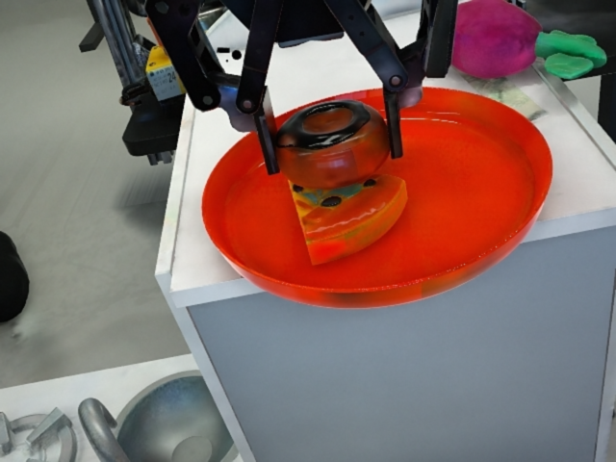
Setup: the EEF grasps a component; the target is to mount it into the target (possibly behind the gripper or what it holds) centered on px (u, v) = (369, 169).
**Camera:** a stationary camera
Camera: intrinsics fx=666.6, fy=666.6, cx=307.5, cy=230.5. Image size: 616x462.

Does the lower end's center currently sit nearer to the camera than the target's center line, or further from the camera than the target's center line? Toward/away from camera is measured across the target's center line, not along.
further
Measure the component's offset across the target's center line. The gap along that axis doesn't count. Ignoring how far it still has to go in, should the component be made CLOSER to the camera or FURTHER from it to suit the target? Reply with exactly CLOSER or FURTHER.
CLOSER
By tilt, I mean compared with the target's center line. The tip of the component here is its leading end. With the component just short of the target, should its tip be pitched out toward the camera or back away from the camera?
Back away from the camera
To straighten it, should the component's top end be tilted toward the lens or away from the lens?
Toward the lens, 1.9 degrees.
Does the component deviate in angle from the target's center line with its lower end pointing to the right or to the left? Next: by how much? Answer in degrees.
left, 0.6 degrees
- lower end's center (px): (336, 163)
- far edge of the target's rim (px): (352, 93)
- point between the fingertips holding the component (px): (335, 165)
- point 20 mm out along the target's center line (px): (364, 137)
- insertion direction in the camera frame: [0.20, 0.77, 0.61]
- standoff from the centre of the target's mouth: 3 mm
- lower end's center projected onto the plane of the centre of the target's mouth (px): (337, 168)
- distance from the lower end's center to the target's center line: 18 mm
